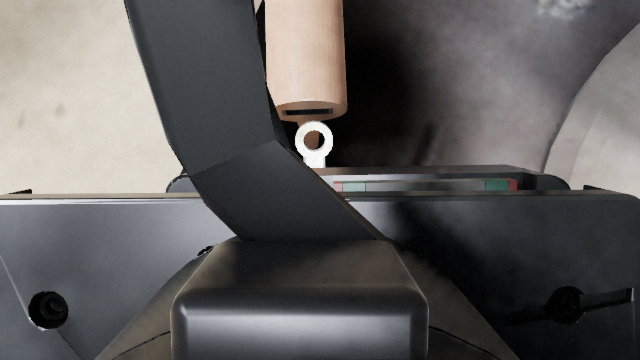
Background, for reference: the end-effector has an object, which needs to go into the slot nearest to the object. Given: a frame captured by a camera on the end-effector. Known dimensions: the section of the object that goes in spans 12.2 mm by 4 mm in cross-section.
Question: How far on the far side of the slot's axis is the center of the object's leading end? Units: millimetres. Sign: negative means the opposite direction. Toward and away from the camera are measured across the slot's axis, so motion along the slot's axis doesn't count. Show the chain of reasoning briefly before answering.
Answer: Leading end at (313, 121), slot at (307, 112)
Gap along the axis ≈ 1.7 mm
Pushed straight in, it lands at (313, 116)
Its miss has a component of 4.3 px further from the camera
Scale that way ≈ 0.82 px/mm
Offset = 4.3 / 0.82 = 5.2 mm
Answer: 5.2

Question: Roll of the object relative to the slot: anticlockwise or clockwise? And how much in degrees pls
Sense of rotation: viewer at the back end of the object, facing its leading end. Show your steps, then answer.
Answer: Across its leading end, its midline runs from (301, 121) to (326, 120)
Matched to the slot, that would run from (301, 121) to (326, 121)
So it's rolled about 2° clockwise
Answer: clockwise, 2°

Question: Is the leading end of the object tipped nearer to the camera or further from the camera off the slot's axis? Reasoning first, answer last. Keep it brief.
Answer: If it were straight, the object would be seen about 76° from end-on
It's seen about 97° from end-on
Its back end leans 97 - 76 = 21° further from the camera, so its leading end points nearer to the camera
Answer: nearer

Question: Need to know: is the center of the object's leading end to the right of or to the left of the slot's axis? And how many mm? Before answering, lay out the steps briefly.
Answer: Leading end at (313, 121), slot at (307, 112)
Gap along the axis ≈ 1.7 mm
Pushed straight in, it lands at (313, 116)
Its miss has a component of 5.8 px to the right
Scale that way ≈ 3.12 px/mm
Offset = 5.8 / 3.12 = 1.9 mm
Answer: right, 1.9 mm
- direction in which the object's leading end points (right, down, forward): [-0.02, -0.97, -0.24]
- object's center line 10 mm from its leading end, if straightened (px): (314, 151)
